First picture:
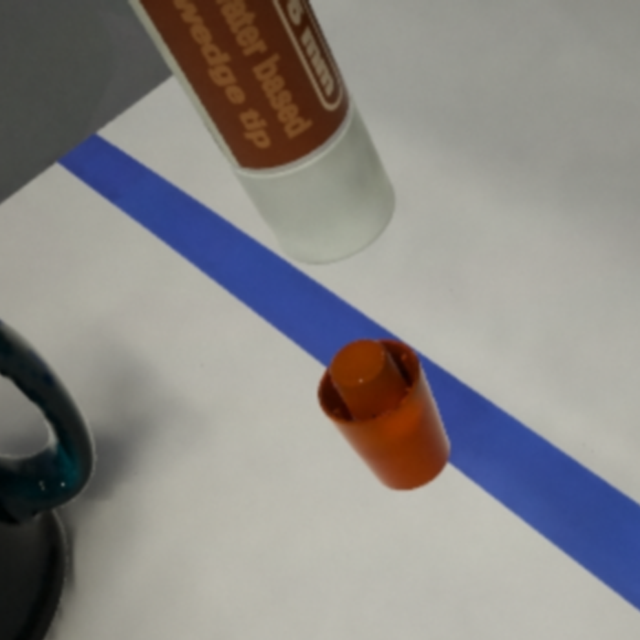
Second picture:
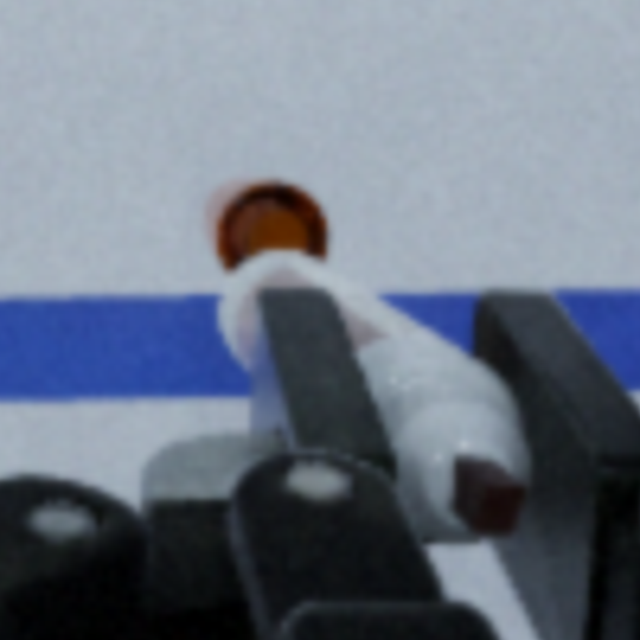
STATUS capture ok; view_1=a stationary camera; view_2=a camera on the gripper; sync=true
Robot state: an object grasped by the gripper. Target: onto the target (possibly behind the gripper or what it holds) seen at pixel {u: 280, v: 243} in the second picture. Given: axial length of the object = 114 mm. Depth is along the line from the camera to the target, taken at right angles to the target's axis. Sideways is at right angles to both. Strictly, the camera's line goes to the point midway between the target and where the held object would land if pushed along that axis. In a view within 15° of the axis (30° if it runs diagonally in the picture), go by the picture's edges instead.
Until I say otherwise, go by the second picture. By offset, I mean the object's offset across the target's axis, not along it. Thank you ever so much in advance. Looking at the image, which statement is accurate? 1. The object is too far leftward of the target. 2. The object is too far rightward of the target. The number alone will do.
1
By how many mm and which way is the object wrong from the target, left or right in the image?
6.0 mm left
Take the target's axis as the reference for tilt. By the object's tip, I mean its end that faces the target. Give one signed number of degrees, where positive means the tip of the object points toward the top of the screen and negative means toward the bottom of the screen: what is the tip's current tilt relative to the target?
-3
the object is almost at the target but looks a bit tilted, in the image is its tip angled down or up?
its tip is angled down.
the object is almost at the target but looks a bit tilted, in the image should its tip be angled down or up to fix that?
its tip should be angled up.
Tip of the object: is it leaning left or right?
Right.
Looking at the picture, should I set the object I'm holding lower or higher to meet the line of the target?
higher
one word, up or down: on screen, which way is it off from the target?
down
